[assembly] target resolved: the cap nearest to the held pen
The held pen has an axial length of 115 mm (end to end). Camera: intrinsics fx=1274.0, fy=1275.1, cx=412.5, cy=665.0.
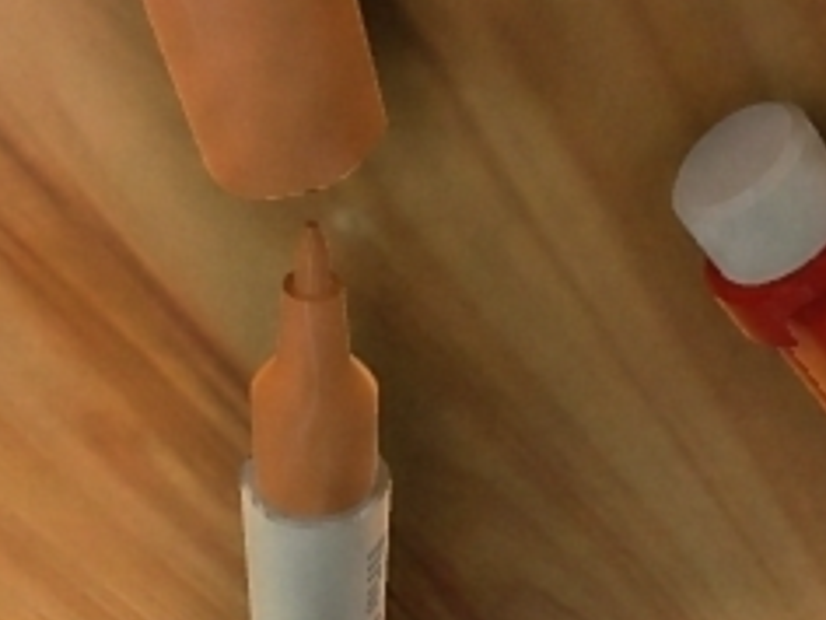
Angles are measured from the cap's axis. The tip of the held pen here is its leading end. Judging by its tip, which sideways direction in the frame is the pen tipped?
Right

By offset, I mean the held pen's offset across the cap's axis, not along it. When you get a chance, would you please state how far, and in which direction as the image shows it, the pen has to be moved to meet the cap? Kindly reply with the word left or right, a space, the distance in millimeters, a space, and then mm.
right 0.6 mm

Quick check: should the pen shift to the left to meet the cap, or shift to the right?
It should shift to the right.

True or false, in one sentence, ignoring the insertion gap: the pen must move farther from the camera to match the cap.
True, it must move farther from the camera.

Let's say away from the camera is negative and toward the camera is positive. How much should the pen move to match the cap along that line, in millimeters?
-2.0 mm
